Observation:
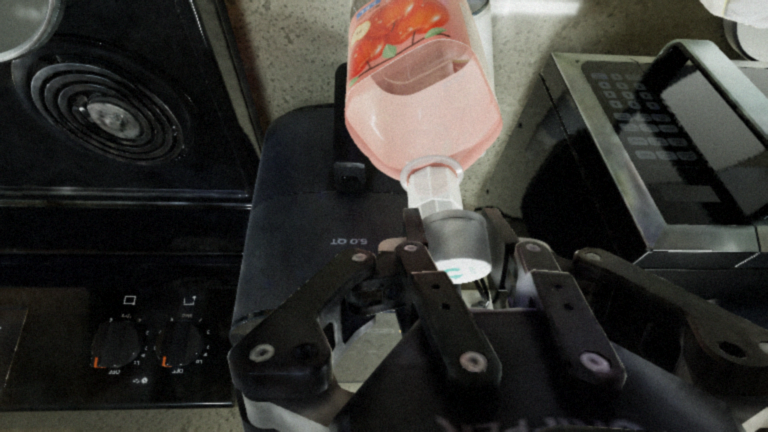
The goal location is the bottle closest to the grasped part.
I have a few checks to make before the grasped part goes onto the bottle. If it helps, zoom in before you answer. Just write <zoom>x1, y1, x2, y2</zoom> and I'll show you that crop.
<zoom>380, 160, 520, 300</zoom>
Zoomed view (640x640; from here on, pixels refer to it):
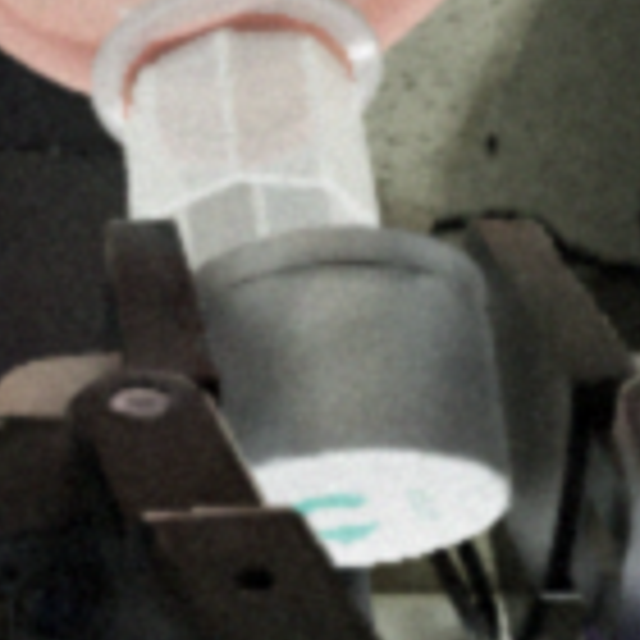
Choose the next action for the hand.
Swing the grasped part's back end 4 degrees toward the viewer, pivoting on its leading end. Shift the grasped part 6.5 mm to the left and 2.4 mm away from the viewer. Then push it straight on.
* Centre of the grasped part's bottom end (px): (326, 301)
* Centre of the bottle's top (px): (254, 245)
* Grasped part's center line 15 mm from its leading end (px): (341, 436)
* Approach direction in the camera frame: [-0.02, -0.83, 0.56]
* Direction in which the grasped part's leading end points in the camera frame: [-0.01, -0.86, 0.50]
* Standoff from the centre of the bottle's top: 9.6 mm
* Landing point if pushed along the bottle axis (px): (314, 224)
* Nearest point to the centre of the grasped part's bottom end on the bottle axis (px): (264, 321)
